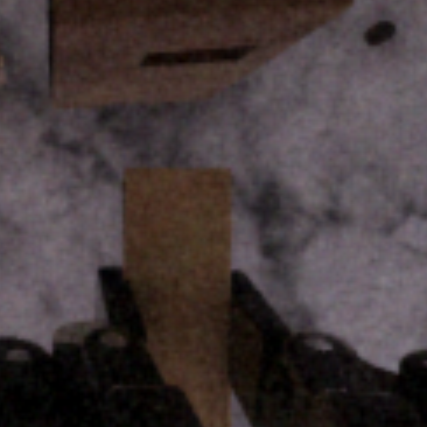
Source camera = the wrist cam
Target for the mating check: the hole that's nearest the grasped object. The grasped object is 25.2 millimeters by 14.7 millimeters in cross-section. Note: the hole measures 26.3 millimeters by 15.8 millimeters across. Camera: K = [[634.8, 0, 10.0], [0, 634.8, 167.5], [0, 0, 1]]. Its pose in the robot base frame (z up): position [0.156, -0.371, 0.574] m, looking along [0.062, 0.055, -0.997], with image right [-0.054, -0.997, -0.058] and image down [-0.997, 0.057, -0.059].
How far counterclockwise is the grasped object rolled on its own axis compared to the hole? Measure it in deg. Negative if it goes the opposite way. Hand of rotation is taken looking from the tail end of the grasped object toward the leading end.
8.5

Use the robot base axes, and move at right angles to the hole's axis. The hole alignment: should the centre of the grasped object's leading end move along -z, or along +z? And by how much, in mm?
Unclear from this view: somewhere between 9 mm -z and 3 mm +z. I'd look again from closer, or from another side.

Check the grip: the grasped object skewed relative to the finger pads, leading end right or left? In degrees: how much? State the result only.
0.0°

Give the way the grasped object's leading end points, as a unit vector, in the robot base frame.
[1.00, -0.07, 0.02]

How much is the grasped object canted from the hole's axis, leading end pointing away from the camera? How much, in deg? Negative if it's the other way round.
0.0

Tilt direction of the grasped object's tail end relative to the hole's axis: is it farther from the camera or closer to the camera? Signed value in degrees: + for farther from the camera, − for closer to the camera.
0.0

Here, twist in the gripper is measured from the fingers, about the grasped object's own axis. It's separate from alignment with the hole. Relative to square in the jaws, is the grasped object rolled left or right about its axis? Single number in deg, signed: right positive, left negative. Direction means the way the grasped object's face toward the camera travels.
-9.6

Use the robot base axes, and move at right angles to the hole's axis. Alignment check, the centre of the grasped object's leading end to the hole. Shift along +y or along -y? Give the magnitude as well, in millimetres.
-y, 7 mm

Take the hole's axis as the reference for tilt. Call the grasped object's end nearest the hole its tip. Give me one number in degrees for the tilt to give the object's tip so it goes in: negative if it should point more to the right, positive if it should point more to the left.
+4.3°

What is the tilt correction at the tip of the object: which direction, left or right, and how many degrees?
Left, 4.3°
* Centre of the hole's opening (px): (195, 57)
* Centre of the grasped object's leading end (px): (175, 169)
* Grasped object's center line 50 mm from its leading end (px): (174, 370)
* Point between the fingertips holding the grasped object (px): (164, 304)
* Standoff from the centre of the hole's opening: 28 mm
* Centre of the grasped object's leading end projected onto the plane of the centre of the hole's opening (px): (167, 60)
